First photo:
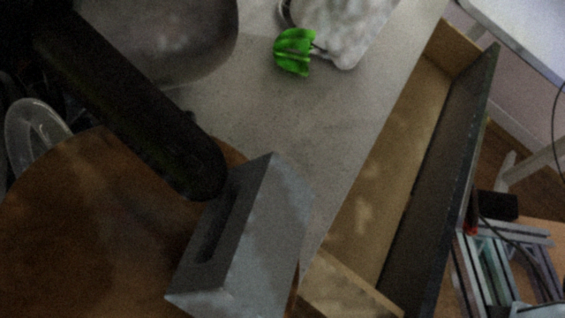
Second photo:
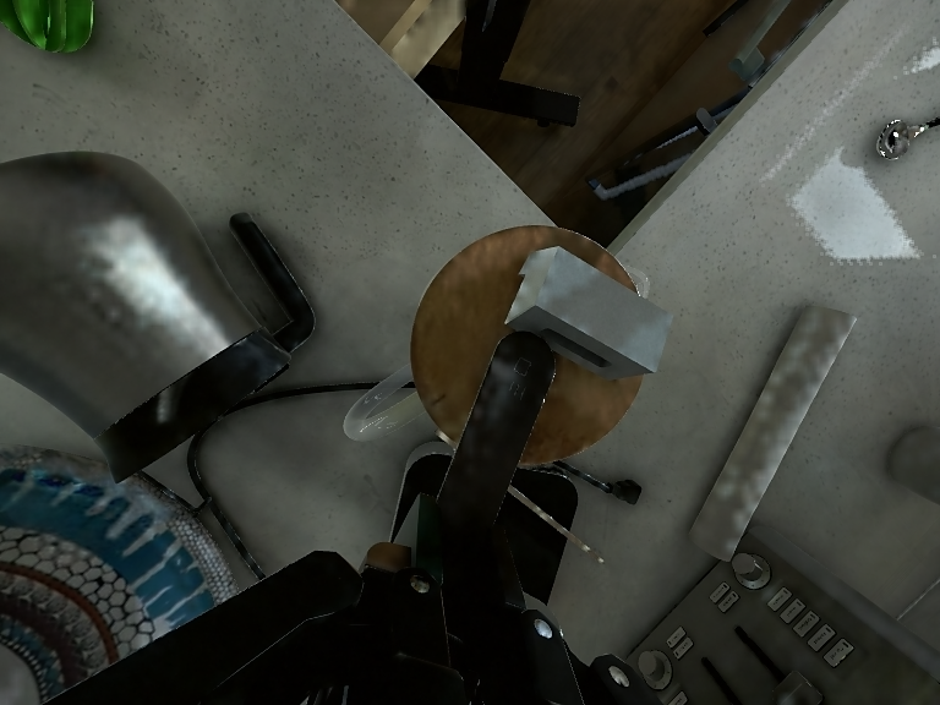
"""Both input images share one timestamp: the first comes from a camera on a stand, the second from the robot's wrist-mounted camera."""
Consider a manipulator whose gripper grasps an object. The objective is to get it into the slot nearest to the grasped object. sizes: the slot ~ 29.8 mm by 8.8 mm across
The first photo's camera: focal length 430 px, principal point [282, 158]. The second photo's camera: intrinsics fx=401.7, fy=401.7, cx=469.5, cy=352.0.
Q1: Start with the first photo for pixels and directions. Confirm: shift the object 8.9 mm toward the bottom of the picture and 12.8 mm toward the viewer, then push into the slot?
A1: No. Tilt the object's tail end 2 degrees toward the bottom of the picture, pivoting on its leading end. Then make that move, and slide it straight in.
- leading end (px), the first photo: [221, 188]
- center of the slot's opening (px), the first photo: [218, 222]
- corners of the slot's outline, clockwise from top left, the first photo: [225, 189], [243, 182], [210, 261], [192, 265]
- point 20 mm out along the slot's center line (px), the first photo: [171, 184]
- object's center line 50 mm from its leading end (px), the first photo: [108, 81]
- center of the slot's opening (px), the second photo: [575, 348]
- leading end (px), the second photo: [535, 335]
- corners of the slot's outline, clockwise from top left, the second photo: [537, 332], [548, 327], [615, 364], [601, 368]
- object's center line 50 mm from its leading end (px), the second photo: [485, 460]
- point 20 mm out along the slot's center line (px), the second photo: [557, 396]
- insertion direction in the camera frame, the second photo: [0.40, -0.87, 0.28]
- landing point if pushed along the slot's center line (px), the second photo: [536, 333]
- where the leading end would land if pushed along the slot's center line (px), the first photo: [223, 190]

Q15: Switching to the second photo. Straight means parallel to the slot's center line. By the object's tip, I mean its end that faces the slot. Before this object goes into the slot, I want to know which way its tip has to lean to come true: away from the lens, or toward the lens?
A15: Toward the lens

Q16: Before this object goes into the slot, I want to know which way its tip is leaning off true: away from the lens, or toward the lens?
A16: Away from the lens
